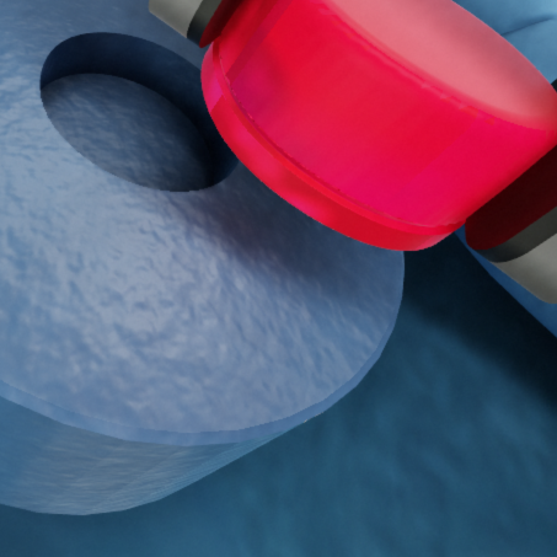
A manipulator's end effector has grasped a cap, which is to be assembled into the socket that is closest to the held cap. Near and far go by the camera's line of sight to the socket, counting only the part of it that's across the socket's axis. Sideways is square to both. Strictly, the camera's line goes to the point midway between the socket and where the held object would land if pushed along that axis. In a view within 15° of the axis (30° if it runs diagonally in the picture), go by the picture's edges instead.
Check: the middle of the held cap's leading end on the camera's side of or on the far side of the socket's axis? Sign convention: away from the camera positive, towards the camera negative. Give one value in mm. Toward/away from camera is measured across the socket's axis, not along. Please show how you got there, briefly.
Leading end at [322, 128], socket at [145, 101]
Gap along the axis ≈ 17.5 mm
Pushed straight in, it lands at [247, 213]
Its miss has a component of 33.2 px towards the camera
Scale that way ≈ 4.61 px/mm
Offset = 33.2 / 4.61 = 7.2 mm
Answer: -7.2

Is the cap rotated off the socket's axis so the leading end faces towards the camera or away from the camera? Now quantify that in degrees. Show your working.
Leading end at [322, 128]
10 mm back along its center line: [380, 64]
If it were straight, that would be at [378, 65]
The difference has a component of 2.2 px away from the camera
At about 4.17 px/mm, that's 2.2 / 4.17 = 0.5 mm
Its back end leans asin(0.5 / 10) = 3° that way, so its leading end points towards the camera
Answer: Towards, 3 degrees
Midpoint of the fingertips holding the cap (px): [378, 66]
